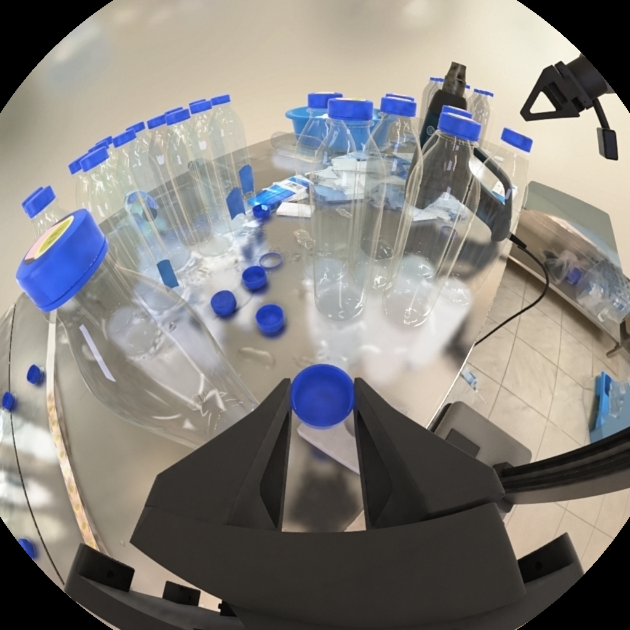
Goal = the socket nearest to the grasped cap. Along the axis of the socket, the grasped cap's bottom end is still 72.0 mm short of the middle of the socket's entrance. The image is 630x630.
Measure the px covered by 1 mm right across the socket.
1.3
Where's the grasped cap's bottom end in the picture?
[322, 400]
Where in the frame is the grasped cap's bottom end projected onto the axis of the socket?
[386, 386]
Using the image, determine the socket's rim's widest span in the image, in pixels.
42
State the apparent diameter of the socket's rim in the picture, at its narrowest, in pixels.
40
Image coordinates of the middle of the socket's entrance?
[365, 419]
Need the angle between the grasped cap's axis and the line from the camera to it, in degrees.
16
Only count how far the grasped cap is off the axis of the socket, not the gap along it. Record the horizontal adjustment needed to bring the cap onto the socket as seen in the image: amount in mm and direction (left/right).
32 mm right
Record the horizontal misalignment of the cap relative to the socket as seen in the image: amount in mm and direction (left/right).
32 mm left
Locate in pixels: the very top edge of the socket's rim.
[363, 399]
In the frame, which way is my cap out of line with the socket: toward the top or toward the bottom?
bottom
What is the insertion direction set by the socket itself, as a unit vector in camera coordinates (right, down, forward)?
[0.03, 0.59, 0.81]
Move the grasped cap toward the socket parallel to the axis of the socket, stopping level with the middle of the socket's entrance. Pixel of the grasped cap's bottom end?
[322, 429]
